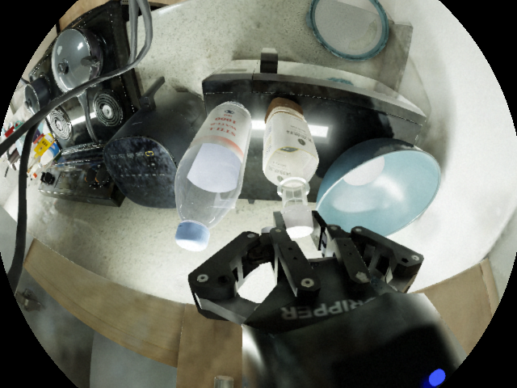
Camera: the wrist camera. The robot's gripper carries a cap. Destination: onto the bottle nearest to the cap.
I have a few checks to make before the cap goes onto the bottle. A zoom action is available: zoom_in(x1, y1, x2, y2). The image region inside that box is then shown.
zoom_in(250, 160, 350, 260)
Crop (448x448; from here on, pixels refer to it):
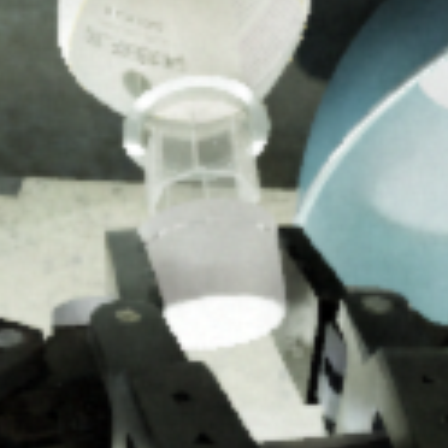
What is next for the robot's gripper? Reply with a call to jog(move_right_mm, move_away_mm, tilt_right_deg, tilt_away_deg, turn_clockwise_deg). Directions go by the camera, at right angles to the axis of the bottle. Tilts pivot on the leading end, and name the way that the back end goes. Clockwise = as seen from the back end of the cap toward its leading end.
jog(0.2, -1.9, -2, -6, 0)
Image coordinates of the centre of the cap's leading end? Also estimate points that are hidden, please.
(205, 234)
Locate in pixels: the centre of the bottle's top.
(203, 203)
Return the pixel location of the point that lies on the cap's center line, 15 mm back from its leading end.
(213, 301)
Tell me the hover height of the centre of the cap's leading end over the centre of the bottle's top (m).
0.0065 m
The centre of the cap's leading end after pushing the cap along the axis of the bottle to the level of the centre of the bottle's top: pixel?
(203, 209)
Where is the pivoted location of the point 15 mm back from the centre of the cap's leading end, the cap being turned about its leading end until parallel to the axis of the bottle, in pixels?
(210, 297)
